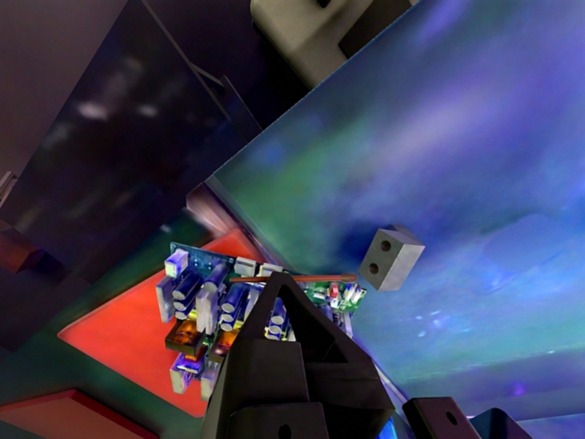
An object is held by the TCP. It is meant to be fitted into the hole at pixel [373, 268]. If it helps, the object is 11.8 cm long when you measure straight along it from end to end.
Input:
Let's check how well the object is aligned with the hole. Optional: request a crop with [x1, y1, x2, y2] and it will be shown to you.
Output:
[320, 220, 420, 320]
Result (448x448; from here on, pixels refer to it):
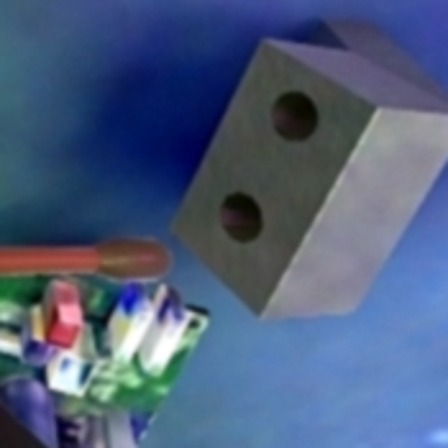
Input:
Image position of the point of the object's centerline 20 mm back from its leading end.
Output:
[93, 260]
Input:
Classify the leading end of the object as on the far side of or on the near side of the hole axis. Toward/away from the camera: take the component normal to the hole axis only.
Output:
Near side
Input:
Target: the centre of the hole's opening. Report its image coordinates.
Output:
[240, 217]
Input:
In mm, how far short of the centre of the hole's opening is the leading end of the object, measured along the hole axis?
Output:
32.4 mm
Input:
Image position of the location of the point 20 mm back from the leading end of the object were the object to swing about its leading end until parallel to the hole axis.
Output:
[93, 260]
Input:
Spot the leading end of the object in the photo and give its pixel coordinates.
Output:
[163, 258]
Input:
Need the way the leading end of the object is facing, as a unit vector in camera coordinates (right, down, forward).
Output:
[0.89, 0.13, 0.44]
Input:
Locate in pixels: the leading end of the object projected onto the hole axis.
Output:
[142, 217]
